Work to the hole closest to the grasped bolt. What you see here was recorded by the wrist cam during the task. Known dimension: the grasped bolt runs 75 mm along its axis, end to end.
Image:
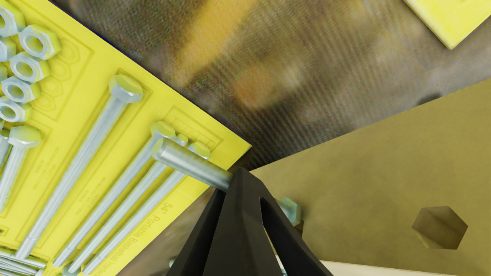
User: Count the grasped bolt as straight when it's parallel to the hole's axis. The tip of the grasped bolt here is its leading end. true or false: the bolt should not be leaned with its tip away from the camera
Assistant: true

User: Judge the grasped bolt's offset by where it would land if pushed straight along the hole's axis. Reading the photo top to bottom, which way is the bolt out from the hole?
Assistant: Toward the top

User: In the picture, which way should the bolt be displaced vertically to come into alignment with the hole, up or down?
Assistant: Down

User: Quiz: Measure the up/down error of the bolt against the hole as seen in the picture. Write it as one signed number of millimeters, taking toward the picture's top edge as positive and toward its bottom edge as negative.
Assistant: +5.9 mm

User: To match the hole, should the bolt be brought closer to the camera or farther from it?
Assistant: Closer

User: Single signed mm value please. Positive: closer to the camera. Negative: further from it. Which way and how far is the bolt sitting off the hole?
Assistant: -2.5

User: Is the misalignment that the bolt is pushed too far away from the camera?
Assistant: Yes
